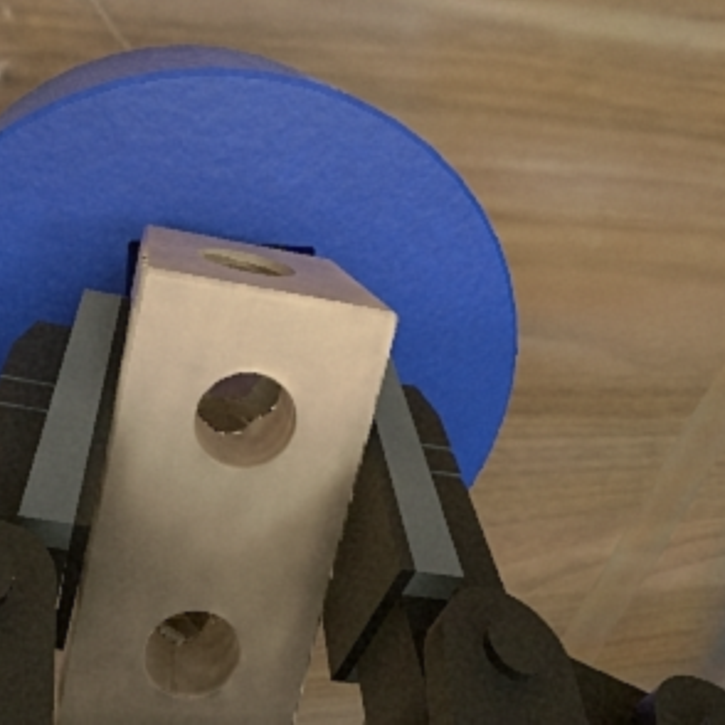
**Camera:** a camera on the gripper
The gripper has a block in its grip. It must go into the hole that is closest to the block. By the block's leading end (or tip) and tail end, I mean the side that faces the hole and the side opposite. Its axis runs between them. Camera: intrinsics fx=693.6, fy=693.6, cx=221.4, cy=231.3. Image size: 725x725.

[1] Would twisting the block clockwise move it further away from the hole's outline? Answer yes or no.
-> Yes
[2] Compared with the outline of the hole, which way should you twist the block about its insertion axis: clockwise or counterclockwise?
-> Twist it counterclockwise.
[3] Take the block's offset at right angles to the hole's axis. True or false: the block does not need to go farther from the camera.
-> False
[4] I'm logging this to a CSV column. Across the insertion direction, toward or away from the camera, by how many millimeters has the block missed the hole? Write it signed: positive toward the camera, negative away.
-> 7.4
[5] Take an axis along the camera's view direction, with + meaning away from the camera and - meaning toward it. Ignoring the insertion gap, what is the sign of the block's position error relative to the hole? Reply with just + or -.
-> -
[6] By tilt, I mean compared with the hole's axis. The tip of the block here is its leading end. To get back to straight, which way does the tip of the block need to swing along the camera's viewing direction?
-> Toward the camera
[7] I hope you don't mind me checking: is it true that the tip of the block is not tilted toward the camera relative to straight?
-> Yes
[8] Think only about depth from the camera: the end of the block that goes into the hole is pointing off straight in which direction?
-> Away from the camera
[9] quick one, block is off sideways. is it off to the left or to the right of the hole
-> to the left
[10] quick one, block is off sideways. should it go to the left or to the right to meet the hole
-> to the right
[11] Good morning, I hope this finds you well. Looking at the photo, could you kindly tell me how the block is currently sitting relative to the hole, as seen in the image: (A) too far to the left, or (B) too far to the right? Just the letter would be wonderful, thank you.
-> A
